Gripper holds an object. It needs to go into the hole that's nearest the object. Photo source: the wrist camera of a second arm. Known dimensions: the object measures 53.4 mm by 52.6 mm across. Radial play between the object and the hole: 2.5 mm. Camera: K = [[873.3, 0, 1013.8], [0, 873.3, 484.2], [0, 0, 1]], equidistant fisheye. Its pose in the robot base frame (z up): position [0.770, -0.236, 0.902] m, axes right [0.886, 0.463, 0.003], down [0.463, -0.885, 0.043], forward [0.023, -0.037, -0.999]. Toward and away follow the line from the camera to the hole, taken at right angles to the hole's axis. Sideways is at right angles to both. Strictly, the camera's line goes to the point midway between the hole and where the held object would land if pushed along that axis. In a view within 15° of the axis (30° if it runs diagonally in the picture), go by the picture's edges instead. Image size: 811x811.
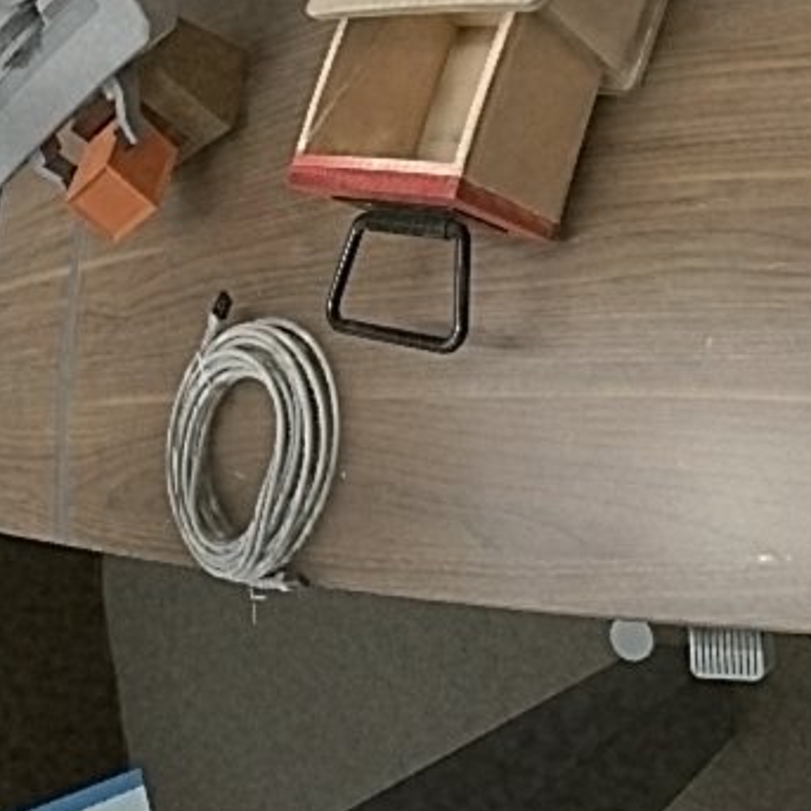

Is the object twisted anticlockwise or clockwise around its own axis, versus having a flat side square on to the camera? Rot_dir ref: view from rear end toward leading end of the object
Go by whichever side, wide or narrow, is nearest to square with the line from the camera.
clockwise
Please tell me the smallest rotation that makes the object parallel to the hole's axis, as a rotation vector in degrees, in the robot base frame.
[6, 2, -7]
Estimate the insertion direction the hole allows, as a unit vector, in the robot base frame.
[-0.60, 0.74, -0.29]
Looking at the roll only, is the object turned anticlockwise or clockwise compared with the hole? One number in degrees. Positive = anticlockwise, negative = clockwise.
-1
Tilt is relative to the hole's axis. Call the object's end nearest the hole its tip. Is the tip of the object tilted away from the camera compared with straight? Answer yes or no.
yes
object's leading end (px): (132, 146)
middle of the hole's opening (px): (139, 134)
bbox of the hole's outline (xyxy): [91, 95, 190, 171]
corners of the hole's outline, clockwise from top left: (91, 132), (135, 95), (190, 138), (145, 171)
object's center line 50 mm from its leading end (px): (111, 201)
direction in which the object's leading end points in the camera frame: [-0.31, -0.89, 0.34]
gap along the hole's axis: 10.6 mm
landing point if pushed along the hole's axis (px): (136, 134)
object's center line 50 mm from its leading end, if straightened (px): (111, 209)
